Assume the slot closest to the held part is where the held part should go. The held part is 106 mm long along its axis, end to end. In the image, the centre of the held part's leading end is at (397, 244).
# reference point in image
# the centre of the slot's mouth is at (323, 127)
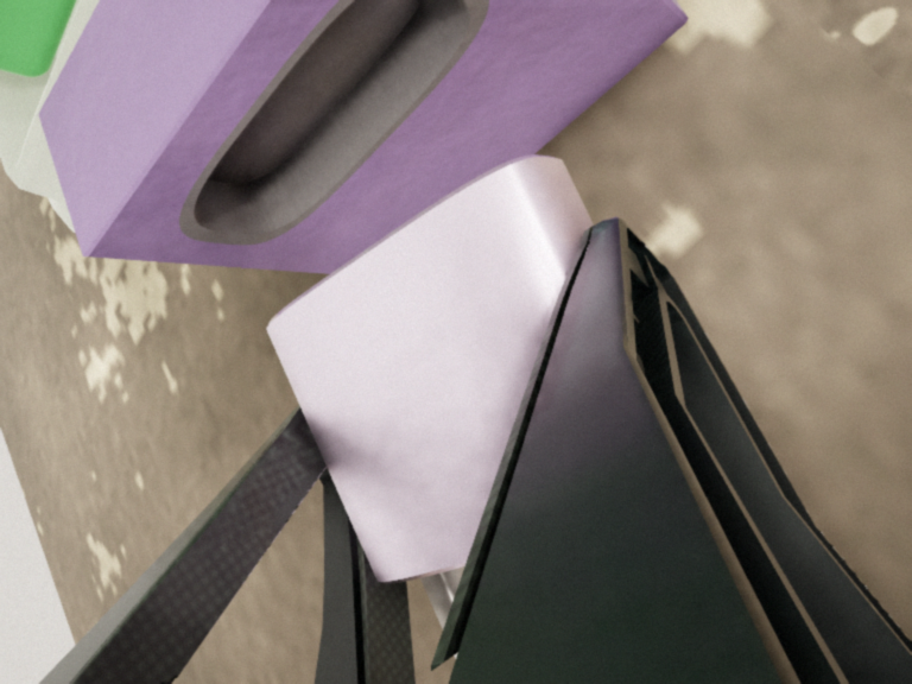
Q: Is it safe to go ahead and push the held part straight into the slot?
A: Not yet. Swing the held part's rear end 12° toward the camera, pivoting on its leading end. Move the held part 2.6 mm left. Then guide it straight in.
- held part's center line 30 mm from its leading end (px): (483, 431)
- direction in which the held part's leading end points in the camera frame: [-0.42, -0.91, 0.07]
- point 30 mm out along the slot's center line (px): (397, 288)
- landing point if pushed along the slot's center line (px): (337, 119)
